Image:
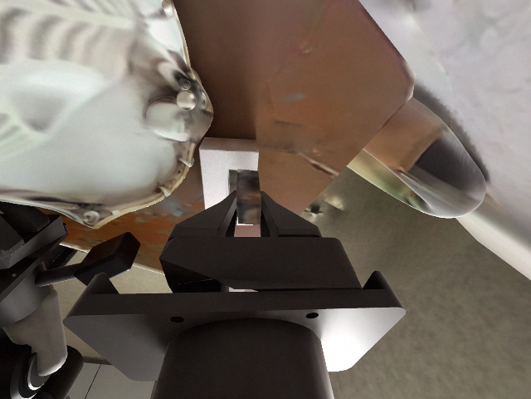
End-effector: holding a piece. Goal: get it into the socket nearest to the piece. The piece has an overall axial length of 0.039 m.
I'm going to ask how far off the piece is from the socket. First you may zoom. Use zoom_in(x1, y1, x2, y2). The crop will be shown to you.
zoom_in(200, 120, 300, 220)
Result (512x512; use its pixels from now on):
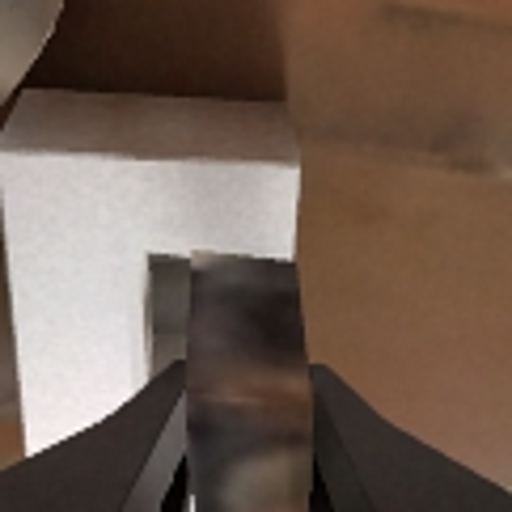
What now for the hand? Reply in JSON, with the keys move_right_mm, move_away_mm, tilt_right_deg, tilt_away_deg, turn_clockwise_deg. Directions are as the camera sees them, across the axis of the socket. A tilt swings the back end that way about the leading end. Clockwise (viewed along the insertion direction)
{"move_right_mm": -7.6, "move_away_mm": 8.8, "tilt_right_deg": 0, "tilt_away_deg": 2, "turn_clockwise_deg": 0}
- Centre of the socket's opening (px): (201, 331)
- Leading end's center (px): (243, 326)
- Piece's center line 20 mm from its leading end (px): (247, 385)
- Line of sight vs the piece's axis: 28°
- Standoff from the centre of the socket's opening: 14 mm
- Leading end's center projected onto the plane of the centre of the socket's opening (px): (241, 289)
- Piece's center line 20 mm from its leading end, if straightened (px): (247, 389)
